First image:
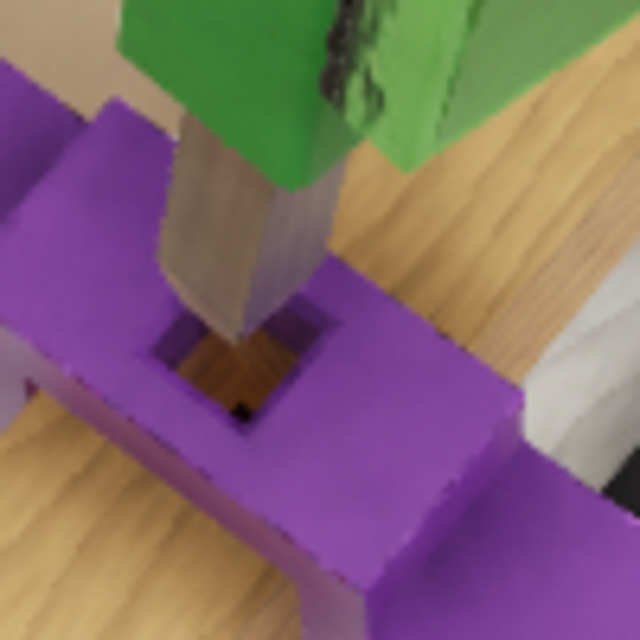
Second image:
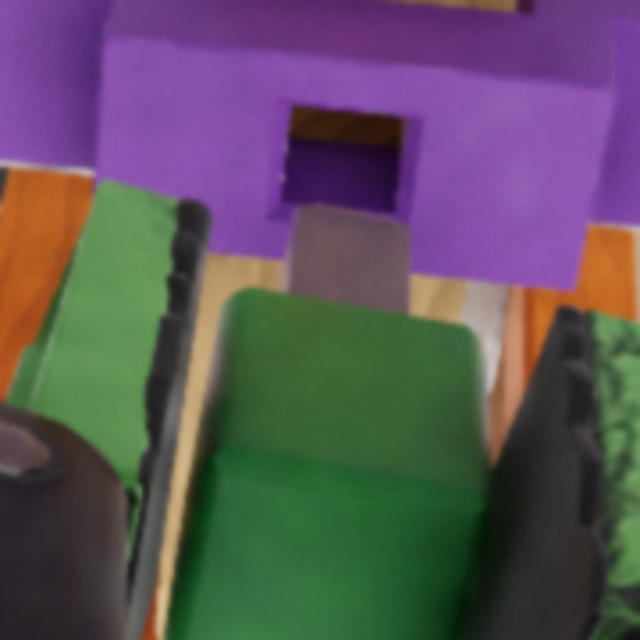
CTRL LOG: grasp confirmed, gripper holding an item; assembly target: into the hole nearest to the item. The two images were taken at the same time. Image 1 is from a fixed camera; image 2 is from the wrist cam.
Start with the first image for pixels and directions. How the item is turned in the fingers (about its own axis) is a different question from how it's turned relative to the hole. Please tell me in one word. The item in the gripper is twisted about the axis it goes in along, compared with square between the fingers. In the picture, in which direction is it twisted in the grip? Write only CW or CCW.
CCW
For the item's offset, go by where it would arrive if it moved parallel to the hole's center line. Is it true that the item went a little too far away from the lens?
No
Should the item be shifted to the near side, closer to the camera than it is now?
No
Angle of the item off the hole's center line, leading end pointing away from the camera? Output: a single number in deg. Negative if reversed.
-10
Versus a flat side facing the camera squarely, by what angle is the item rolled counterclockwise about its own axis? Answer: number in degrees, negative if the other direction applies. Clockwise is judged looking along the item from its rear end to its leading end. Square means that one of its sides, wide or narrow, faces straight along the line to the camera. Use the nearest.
-33
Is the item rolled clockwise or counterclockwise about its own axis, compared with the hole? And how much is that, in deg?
Clockwise, 4 deg
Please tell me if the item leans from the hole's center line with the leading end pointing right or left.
Left
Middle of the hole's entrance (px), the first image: (234, 337)
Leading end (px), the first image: (231, 301)
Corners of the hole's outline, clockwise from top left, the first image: (223, 247), (330, 326), (245, 428), (137, 348)
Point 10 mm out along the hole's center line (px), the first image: (228, 282)
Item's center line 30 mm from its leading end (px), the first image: (286, 38)
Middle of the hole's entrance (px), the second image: (343, 168)
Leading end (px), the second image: (343, 241)
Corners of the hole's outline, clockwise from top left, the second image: (284, 107), (416, 120), (400, 227), (272, 214)
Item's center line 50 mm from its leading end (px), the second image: (322, 588)
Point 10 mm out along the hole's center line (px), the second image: (336, 250)
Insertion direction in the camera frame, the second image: [0.13, -0.65, 0.75]
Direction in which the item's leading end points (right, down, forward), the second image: [0.12, -0.46, 0.88]
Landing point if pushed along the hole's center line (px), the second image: (349, 173)
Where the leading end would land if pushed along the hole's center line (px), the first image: (235, 346)
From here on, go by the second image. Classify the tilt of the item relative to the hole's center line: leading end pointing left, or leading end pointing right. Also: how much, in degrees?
Left, 1 deg
